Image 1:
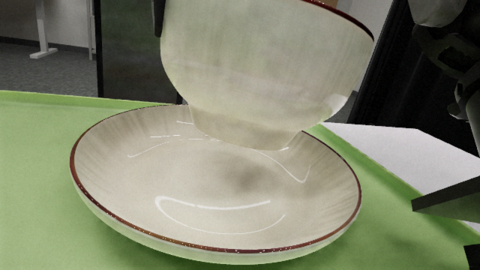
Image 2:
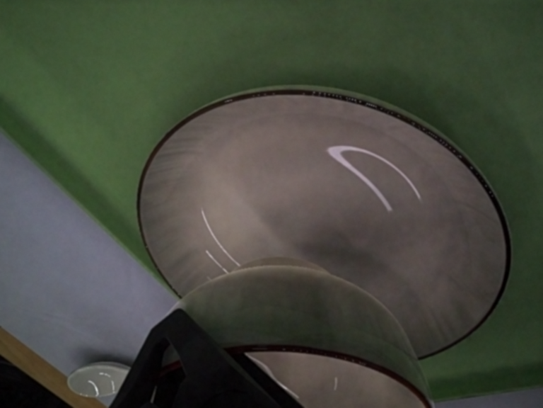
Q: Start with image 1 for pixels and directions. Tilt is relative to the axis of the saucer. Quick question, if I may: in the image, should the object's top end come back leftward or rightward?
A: It should come back 4° leftward.
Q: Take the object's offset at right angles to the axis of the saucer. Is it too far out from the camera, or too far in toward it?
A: Too far in toward the camera, 12.9 mm.
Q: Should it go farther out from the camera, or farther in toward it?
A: Farther out from the camera, 12.9 mm.
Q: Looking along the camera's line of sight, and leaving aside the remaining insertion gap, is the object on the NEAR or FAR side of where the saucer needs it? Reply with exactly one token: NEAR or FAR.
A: NEAR
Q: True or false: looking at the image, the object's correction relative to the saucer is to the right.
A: False
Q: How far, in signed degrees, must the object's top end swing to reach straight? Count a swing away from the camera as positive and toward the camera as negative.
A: -10°
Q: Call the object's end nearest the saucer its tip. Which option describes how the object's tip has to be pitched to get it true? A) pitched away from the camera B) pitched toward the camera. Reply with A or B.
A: A
